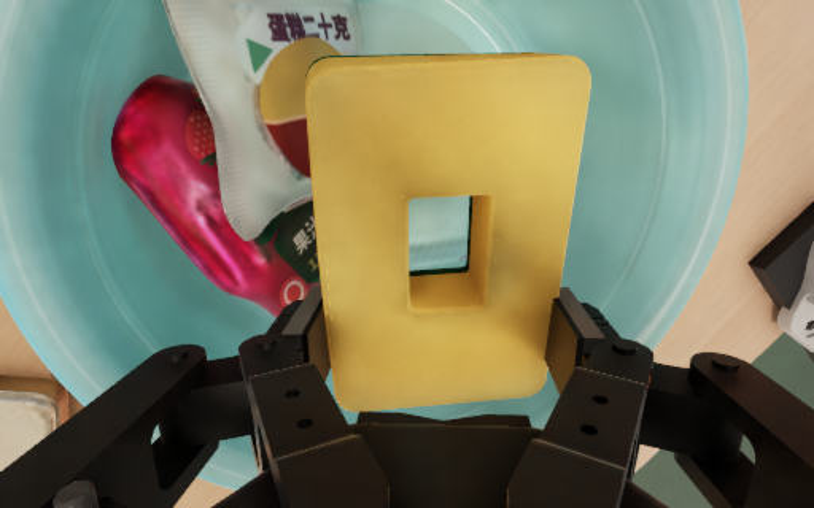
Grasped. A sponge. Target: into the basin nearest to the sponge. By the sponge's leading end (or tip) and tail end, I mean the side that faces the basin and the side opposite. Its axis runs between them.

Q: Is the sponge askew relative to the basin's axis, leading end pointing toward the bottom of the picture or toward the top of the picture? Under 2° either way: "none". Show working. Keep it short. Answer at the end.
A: Leading end at [431, 227]
20 mm back along its center line: [443, 258]
If it were straight, that would be at [452, 250]
The difference has a component of 7.4 px toward the bottom of the picture
At about 3.4 px/mm, that's 7.4 / 3.4 = 2.2 mm
Its tail end leans asin(2.2 / 20) = 6° that way, so its leading end points toward the top of the picture
=> up

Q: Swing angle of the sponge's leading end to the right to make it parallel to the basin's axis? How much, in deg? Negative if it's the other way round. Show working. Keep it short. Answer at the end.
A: Leading end at [431, 227]
20 mm back along its center line: [443, 258]
If it were straight, that would be at [452, 250]
The difference has a component of 8.5 px to the left
At about 3.52 px/mm, that's 8.5 / 3.52 = 2.4 mm
Its tail end leans asin(2.4 / 20) = 7° that way, so its leading end points to the right
=> -7

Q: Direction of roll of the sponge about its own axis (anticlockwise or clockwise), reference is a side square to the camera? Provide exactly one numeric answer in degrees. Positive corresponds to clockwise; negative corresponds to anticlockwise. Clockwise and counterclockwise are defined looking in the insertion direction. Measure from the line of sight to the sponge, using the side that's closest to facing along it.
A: 20
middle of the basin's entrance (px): [416, 211]
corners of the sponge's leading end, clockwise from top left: [303, 56], [558, 49], [520, 345], [335, 361]
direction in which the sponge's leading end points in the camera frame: [-0.12, -0.47, 0.87]
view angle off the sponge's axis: 27°
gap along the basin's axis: 14.5 mm
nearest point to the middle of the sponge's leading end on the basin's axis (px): [428, 225]
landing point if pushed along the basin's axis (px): [419, 213]
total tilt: 9°
